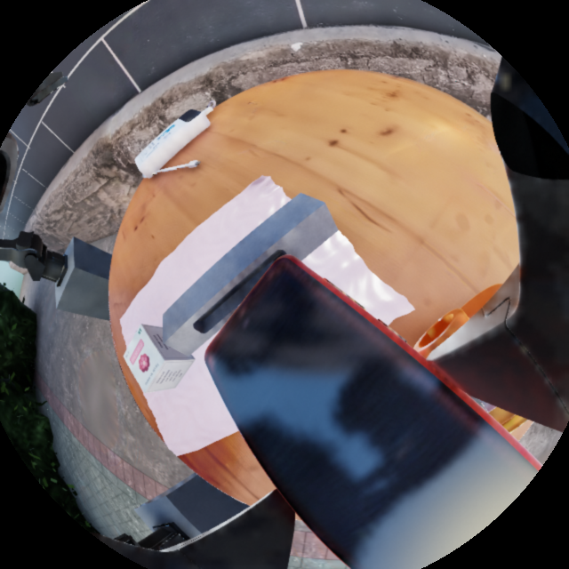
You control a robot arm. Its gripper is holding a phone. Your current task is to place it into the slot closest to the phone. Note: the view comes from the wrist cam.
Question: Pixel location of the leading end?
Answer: x=243, y=307
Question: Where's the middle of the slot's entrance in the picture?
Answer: x=239, y=294
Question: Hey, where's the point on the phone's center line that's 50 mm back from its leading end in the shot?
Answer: x=295, y=376
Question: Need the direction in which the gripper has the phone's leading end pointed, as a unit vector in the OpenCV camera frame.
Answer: [-0.54, -0.51, 0.67]
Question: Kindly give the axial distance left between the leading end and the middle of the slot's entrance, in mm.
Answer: 20.1 mm
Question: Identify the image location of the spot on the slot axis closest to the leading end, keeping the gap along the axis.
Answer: x=248, y=313
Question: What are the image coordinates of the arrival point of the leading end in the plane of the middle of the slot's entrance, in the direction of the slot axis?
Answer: x=235, y=288
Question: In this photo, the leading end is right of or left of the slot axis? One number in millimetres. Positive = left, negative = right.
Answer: 0.8
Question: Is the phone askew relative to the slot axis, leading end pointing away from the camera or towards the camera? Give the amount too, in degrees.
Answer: towards, 3 degrees
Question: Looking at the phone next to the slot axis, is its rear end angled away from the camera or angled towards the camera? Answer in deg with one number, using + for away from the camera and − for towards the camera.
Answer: 3
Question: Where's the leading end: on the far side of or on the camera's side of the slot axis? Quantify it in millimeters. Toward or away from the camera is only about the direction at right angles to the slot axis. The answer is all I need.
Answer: camera's side, 5.6 mm
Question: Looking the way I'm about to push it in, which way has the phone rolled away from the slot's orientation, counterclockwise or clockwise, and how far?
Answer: Counterclockwise, 9°.
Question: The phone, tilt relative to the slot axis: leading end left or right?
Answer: left
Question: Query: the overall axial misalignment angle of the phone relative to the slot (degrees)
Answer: 9 degrees
